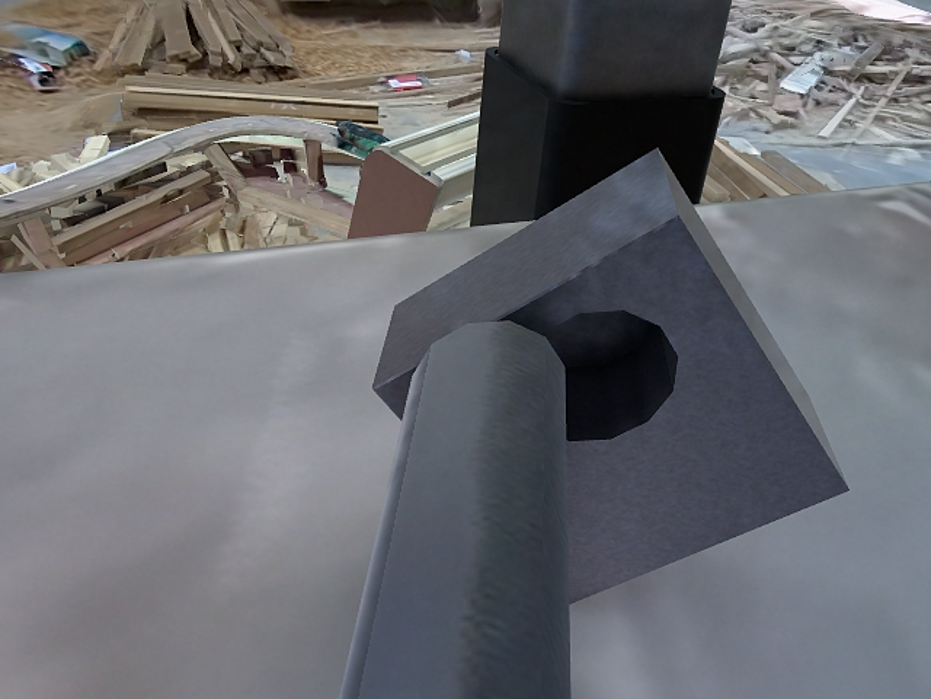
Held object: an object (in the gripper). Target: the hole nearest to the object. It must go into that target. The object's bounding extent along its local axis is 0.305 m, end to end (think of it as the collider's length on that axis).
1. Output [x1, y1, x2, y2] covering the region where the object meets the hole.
[200, 139, 760, 699]
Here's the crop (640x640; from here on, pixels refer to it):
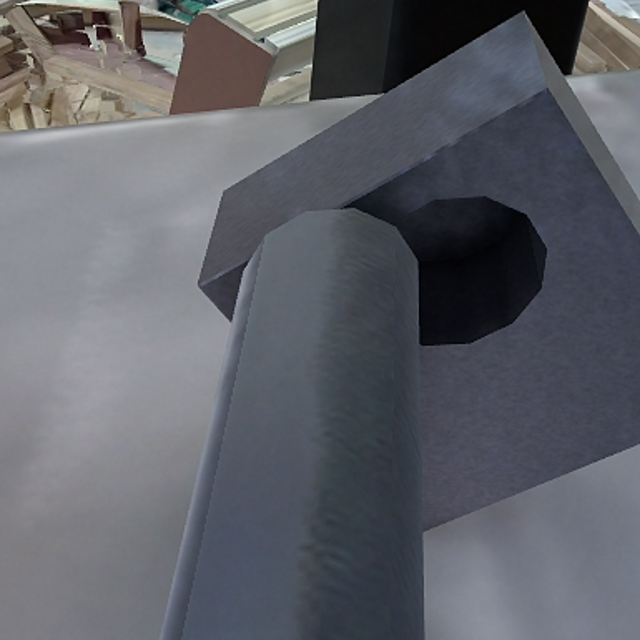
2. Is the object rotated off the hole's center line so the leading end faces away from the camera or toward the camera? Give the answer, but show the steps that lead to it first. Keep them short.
If it were straight, the object would be seen about 35° from end-on
It's seen about 34° from end-on
Its tail end leans 35 - 34 = 1° toward the camera, so its leading end points away from the camera
Final answer: Away
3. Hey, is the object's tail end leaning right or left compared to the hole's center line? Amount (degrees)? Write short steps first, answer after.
Leading end at x=329, y=284
50 mm back along its center line: x=314, y=453
If it were straight, that would be at x=313, y=460
The difference has a component of 1.0 px right
At about 6.1 px/mm, that's 1.0 / 6.1 = 0.2 mm
Its tail end leans asin(0.2 / 50) = 0° that way
Final answer: 0 deg
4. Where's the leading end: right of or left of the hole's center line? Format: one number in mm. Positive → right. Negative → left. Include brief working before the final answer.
Leading end at x=329, y=284, hole at x=452, y=275
Gap along the axis ≈ 7.4 mm
Pushed straight in, it lands at x=331, y=264
Its miss has a component of 121.2 px left
Scale that way ≈ 4.75 px/mm
Offset = 121.2 / 4.75 = 25.5 mm
Final answer: -25.5
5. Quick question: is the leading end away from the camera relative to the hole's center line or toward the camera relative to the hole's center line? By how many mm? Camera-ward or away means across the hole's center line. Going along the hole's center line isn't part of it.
Toward, 2.7 mm
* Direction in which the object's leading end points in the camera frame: [0.07, -0.51, 0.85]
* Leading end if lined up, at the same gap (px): x=454, y=295
